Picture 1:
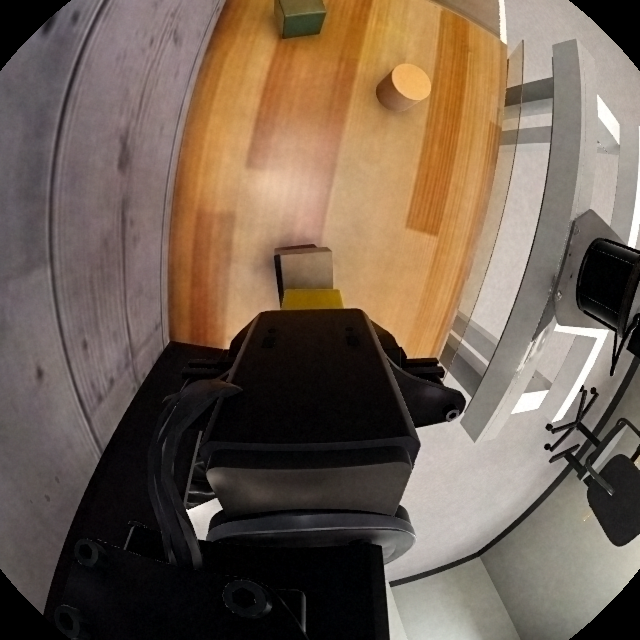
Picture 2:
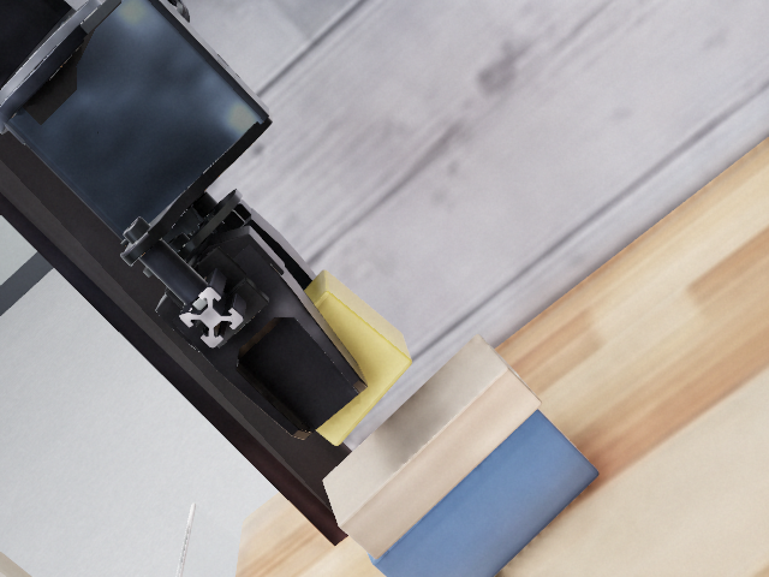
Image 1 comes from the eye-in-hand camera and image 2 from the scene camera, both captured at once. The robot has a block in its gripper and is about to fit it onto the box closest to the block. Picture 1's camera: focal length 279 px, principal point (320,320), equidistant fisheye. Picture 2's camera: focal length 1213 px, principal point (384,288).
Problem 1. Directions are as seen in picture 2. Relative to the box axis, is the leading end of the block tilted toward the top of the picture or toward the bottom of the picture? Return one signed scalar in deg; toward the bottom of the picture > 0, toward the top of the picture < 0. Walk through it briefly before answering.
Leading end at (372,389)
10 mm back along its center line: (343,366)
If it were straight, that would be at (346,364)
The difference has a component of 3.1 px toward the bottom of the picture
At about 3.89 px/mm, that's 3.1 / 3.89 = 0.8 mm
Its rear end leans asin(0.8 / 10) = 5° that way, so its leading end points toward the top of the picture
=> -5
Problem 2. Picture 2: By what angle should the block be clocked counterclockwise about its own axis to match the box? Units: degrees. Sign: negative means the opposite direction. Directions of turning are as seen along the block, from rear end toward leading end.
+3
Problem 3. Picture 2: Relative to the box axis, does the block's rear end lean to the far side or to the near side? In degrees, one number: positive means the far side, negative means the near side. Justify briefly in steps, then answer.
If it were straight, the block would be seen about 68° from end-on
It's seen about 76° from end-on
Its rear end leans 76 - 68 = 8° to the far side, so its leading end points to the near side
=> +8
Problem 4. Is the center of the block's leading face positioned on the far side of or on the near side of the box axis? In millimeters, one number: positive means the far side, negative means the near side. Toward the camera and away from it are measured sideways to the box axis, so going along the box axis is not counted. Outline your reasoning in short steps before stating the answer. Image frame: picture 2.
Picture 2: leading end at (372,389), box at (409,425)
Picture 1: leading end at (312,314), box at (309,304)
Let g be the gap along the axis, d the offset away from picture 2's camera, and s the offset downward in picture 2
s ≈ 0.1 mm
In picture 2 it looks 13.5 mm out along the axis: 0.91 g + 0.42 d = 13.5
In picture 1 it looks -0.2 mm across the axis (right is positive): -0.99 d - 0.12 s = -0.2
Solving: g = 14.7 mm, d = 0.2 mm
=> +0.2
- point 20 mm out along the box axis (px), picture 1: (314,318)
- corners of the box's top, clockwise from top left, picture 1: (279,255), (332,250), (335,347), (289,352)
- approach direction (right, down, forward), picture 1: [-0.15, -0.40, 0.90]
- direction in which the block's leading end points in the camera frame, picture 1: [-0.03, -0.50, 0.87]
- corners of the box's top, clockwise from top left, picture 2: (321,480), (477,331), (507,366), (337,527)
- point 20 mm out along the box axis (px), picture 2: (359,376)
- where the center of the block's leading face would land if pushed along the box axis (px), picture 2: (409,425)
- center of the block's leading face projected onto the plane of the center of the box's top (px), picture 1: (309,304)
